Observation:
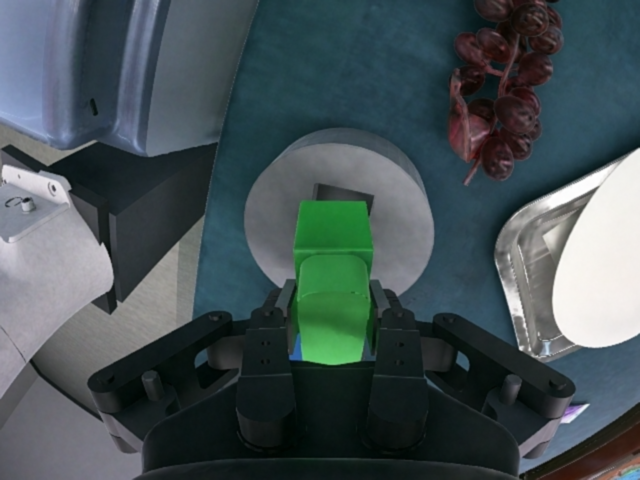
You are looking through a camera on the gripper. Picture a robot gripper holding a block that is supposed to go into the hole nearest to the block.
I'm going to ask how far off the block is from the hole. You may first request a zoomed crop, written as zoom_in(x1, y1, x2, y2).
zoom_in(220, 120, 520, 420)
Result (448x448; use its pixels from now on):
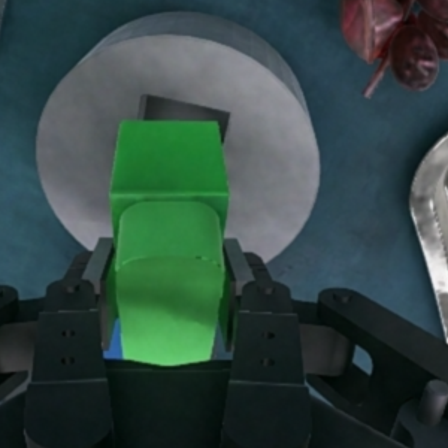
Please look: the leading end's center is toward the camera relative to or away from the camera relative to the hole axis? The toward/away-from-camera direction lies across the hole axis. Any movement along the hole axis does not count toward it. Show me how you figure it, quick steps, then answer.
Leading end at (167, 193), hole at (172, 179)
Gap along the axis ≈ 12.7 mm
Pushed straight in, it lands at (172, 175)
Its miss has a component of 3.4 px toward the camera
Scale that way ≈ 2.15 px/mm
Offset = 3.4 / 2.15 = 1.6 mm
Final answer: toward
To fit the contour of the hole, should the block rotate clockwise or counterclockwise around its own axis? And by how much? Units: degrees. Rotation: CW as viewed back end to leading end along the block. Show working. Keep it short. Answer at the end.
Across its leading end, its midline runs from (123, 193) to (212, 194)
Matched to the hole, that would run from (123, 188) to (211, 198)
So it's rolled about 8° counterclockwise
Final answer: clockwise, 8°
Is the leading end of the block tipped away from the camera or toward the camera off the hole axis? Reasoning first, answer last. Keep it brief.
If it were straight, the block would be seen about 35° from end-on
It's seen about 41° from end-on
Its back end leans 41 - 35 = 6° away from the camera, so its leading end points toward the camera
Final answer: toward
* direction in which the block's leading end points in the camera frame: [0.03, -0.64, 0.77]
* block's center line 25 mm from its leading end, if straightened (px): (156, 236)
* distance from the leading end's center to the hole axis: 1.6 mm
